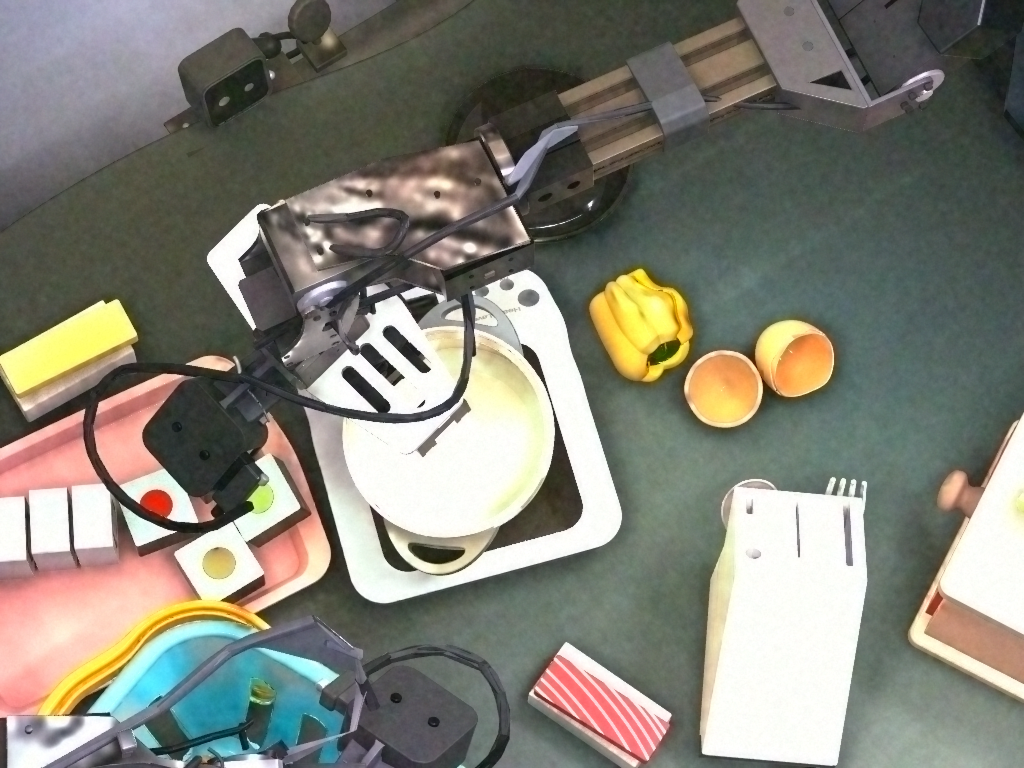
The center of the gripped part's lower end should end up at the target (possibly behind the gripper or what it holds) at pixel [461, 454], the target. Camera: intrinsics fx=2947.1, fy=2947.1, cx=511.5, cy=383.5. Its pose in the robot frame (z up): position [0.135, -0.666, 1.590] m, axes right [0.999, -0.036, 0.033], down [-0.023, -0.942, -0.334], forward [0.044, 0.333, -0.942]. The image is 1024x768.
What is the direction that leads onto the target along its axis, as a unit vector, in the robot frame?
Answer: [0.00, 0.00, -1.00]

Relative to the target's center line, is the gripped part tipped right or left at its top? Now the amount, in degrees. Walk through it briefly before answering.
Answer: Leading end at (462, 443)
50 mm back along its center line: (448, 432)
If it were straight, that would be at (464, 414)
The difference has a component of 14.6 px left
At about 1.87 px/mm, that's 14.6 / 1.87 = 7.8 mm
Its top leans asin(7.8 / 50) = 9° that way, so its leading end points right
Final answer: Left, 9°

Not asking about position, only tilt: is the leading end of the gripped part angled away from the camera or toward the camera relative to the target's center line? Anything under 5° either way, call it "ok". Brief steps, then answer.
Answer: Leading end at (462, 443)
50 mm back along its center line: (448, 432)
If it were straight, that would be at (464, 414)
The difference has a component of 18.5 px toward the camera
At about 1.77 px/mm, that's 18.5 / 1.77 = 10.5 mm
Its top leans asin(10.5 / 50) = 12° that way, so its leading end points away from the camera
Final answer: Away

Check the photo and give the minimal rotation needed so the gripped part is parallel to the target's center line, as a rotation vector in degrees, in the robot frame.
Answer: [-11, 10, 0]

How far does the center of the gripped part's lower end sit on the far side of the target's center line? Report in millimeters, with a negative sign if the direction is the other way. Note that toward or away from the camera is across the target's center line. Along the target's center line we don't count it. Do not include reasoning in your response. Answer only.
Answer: 1.3

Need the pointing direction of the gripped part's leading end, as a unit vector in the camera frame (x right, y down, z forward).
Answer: [0.13, 0.13, 0.98]

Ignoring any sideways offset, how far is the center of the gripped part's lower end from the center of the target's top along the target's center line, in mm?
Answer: 15.6 mm

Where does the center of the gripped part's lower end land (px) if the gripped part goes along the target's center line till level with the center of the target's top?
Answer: (462, 452)
